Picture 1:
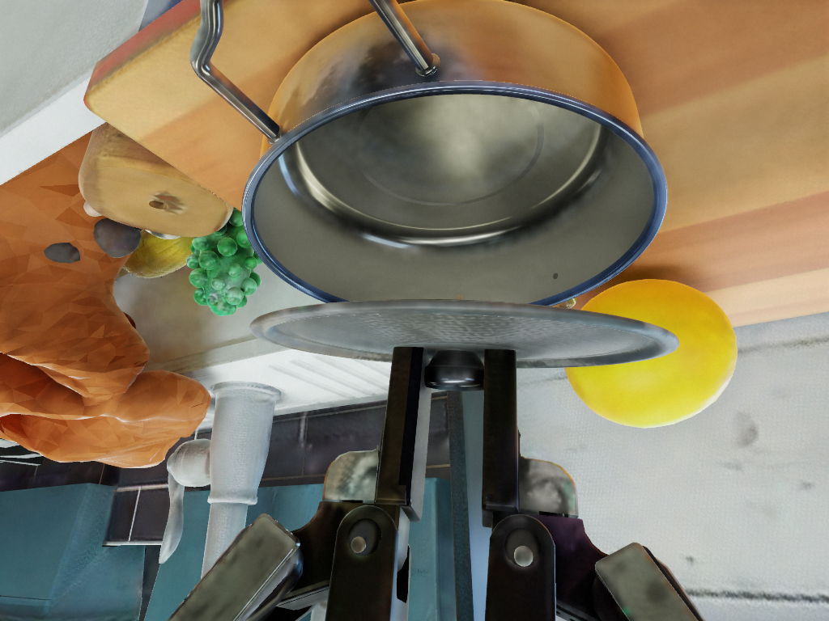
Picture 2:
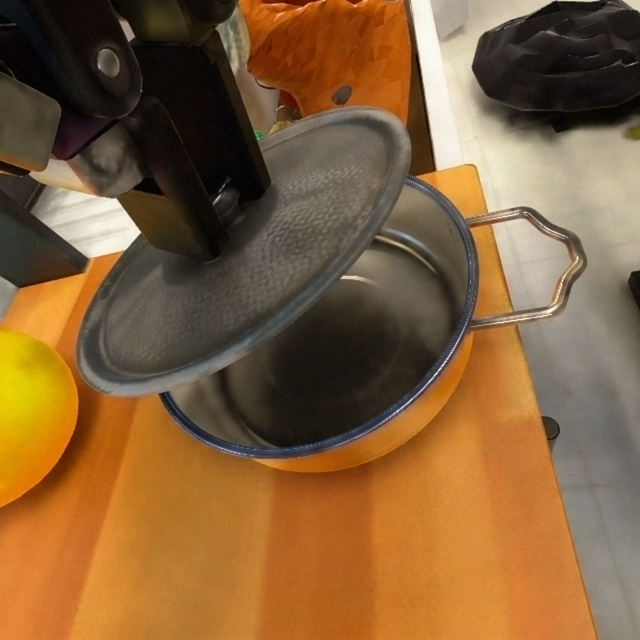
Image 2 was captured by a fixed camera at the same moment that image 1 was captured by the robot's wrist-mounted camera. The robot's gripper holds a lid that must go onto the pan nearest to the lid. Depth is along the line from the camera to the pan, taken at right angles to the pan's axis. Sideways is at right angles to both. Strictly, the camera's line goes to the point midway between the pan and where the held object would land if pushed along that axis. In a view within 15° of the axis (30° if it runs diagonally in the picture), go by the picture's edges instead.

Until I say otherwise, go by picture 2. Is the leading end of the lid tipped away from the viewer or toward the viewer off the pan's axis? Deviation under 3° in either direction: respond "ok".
Toward
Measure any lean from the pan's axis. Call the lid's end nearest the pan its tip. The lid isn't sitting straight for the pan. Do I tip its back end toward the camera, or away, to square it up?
Toward
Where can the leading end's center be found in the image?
(231, 233)
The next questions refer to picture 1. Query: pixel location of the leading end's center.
(457, 338)
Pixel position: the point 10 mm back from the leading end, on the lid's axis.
(455, 378)
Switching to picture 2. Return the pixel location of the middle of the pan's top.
(295, 283)
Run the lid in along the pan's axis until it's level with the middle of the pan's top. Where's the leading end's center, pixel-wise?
(266, 279)
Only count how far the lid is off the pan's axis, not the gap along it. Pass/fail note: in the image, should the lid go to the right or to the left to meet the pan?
To the right
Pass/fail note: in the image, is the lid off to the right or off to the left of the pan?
Off to the left
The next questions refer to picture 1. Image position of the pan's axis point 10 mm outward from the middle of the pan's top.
(450, 281)
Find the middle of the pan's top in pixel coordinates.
(449, 246)
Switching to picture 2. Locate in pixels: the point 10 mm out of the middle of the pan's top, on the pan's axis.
(281, 261)
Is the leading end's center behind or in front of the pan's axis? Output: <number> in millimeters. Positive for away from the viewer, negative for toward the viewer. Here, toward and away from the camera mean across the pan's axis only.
8.1
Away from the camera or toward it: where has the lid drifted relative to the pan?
Away from it
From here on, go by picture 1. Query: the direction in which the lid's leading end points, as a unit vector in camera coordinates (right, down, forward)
[0.05, -0.98, 0.19]
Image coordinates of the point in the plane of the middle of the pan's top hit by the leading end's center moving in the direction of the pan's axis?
(454, 266)
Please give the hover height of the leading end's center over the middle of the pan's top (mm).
20.5 mm
